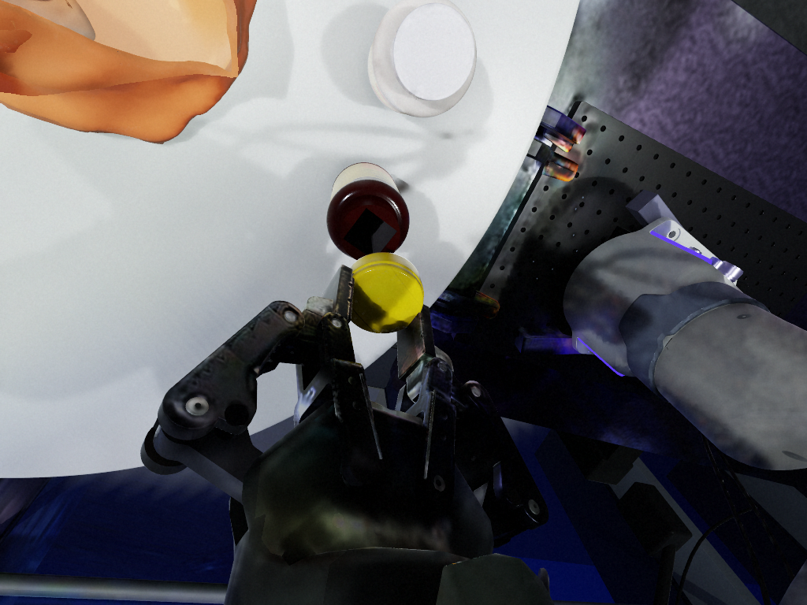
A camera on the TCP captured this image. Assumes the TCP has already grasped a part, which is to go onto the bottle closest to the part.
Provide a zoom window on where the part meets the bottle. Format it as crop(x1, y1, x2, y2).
crop(310, 160, 500, 350)
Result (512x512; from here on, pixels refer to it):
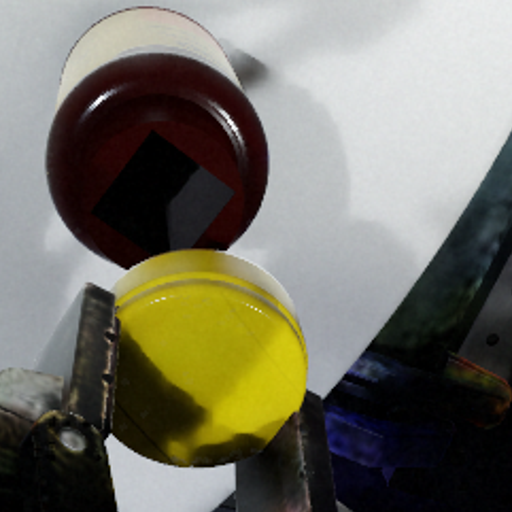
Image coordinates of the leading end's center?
(196, 341)
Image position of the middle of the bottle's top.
(163, 202)
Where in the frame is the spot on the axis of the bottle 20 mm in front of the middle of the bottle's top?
(167, 234)
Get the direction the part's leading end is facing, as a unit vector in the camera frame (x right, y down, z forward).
[-0.06, -0.56, 0.83]
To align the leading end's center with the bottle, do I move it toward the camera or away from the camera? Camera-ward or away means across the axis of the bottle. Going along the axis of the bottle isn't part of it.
Toward
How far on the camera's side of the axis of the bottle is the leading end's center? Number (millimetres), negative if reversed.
-21.1
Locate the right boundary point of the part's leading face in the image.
(300, 329)
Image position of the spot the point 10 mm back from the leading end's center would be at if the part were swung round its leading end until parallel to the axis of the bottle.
(200, 364)
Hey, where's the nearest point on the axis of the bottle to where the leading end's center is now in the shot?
(168, 240)
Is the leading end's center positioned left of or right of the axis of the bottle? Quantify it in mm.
Right, 2.3 mm
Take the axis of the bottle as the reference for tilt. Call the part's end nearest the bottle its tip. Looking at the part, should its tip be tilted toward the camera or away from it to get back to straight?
away
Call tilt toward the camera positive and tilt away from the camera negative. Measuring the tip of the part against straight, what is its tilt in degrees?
+7°
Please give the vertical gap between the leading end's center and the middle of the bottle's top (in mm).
23.0 mm
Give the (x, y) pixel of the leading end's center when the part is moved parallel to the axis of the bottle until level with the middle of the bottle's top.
(189, 296)
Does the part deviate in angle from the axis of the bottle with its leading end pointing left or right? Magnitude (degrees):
Right, 4°
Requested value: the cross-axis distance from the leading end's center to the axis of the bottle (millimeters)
21.2 mm
